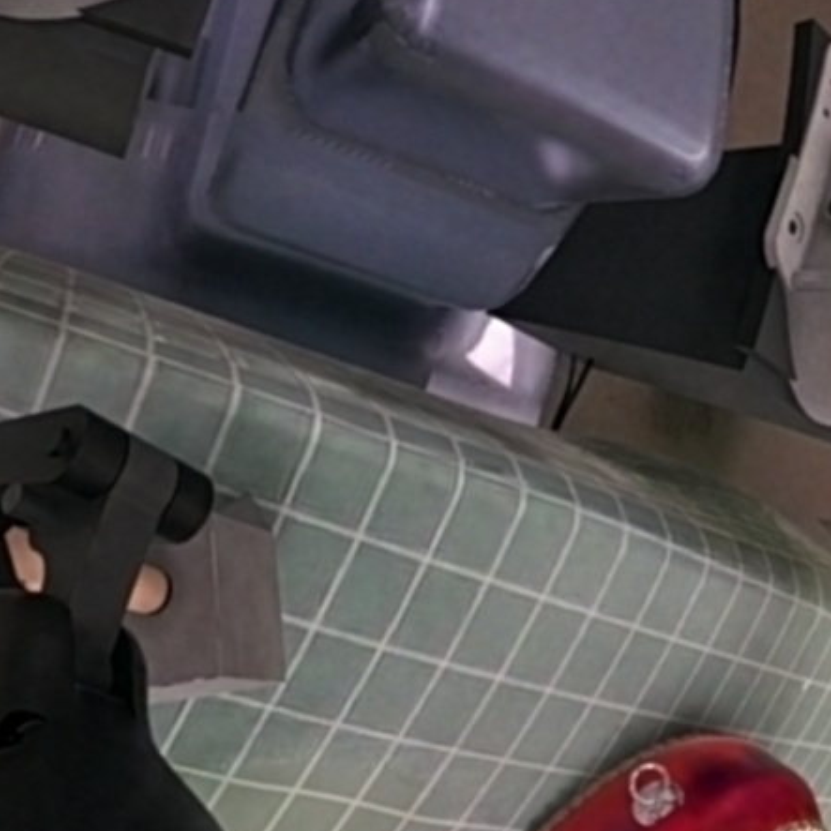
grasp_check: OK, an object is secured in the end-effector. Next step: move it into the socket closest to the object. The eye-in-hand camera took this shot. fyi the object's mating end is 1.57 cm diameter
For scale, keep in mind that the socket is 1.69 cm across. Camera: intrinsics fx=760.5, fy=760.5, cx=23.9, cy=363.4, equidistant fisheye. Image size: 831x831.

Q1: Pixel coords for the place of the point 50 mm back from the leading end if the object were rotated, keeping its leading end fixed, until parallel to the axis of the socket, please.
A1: (39, 565)
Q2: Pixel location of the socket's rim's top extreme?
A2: (160, 567)
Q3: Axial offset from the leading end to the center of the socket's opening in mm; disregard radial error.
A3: 2 mm
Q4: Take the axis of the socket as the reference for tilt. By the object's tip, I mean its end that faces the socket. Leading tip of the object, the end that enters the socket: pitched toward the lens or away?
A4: Away
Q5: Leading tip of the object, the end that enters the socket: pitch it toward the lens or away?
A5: Toward the lens
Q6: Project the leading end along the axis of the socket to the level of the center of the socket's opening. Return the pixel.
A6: (157, 593)
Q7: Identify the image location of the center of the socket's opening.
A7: (154, 591)
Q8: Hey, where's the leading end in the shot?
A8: (153, 592)
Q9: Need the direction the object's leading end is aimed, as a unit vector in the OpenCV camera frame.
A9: [0.76, 0.39, 0.52]
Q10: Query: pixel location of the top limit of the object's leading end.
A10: (159, 571)
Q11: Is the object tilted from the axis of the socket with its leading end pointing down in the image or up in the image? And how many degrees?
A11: down, 3.0 deg
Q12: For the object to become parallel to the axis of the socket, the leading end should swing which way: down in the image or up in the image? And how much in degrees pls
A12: up, 3.0 deg
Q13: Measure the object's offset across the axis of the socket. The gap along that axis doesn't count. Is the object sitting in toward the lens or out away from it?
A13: in
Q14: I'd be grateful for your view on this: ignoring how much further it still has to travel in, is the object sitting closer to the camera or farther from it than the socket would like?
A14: closer
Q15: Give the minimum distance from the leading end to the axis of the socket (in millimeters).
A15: 2 mm
